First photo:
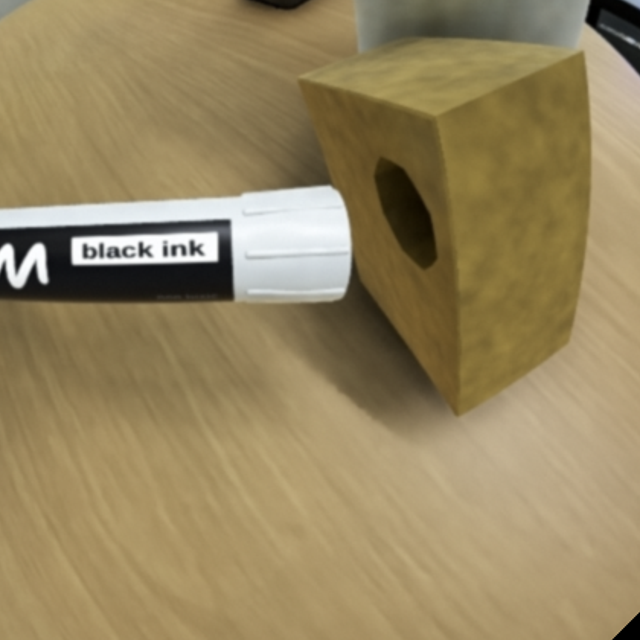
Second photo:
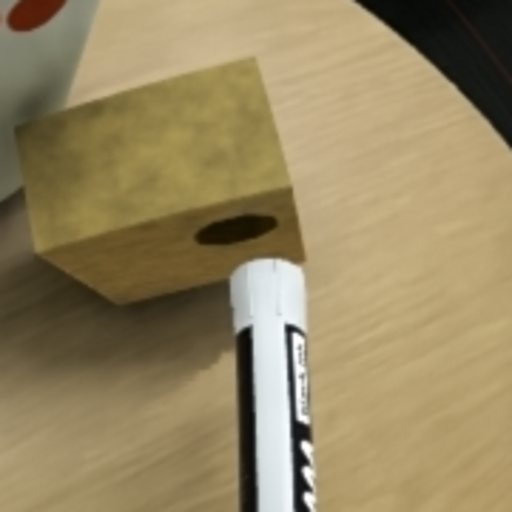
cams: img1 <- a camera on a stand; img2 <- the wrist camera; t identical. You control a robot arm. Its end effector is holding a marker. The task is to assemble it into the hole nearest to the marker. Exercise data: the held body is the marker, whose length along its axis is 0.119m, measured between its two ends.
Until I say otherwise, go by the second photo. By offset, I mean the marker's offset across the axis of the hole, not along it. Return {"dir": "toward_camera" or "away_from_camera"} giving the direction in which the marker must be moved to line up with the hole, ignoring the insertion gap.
{"dir": "away_from_camera"}
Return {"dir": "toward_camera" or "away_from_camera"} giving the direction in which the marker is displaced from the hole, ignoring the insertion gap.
{"dir": "toward_camera"}
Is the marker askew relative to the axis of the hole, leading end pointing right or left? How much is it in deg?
right, 8°
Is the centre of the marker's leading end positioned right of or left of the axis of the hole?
right
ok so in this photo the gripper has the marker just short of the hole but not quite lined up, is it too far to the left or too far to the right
too far to the right
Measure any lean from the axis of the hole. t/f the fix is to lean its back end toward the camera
false
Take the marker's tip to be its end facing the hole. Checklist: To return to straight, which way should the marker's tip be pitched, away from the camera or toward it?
The tip should be pitched 19° toward the camera.
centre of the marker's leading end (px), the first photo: (336, 244)
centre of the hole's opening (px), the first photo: (403, 214)
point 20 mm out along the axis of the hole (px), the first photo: (311, 256)
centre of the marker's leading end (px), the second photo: (267, 278)
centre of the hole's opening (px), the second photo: (235, 230)
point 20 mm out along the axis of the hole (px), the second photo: (251, 300)
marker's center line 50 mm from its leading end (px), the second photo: (275, 461)
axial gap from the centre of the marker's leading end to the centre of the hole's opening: 16 mm
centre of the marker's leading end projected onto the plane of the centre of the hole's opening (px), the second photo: (253, 221)
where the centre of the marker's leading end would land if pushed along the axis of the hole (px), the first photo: (414, 207)
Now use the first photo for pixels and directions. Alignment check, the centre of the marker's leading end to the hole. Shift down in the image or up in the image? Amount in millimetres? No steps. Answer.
0 mm
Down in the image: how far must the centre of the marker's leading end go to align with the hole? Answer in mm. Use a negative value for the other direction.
0
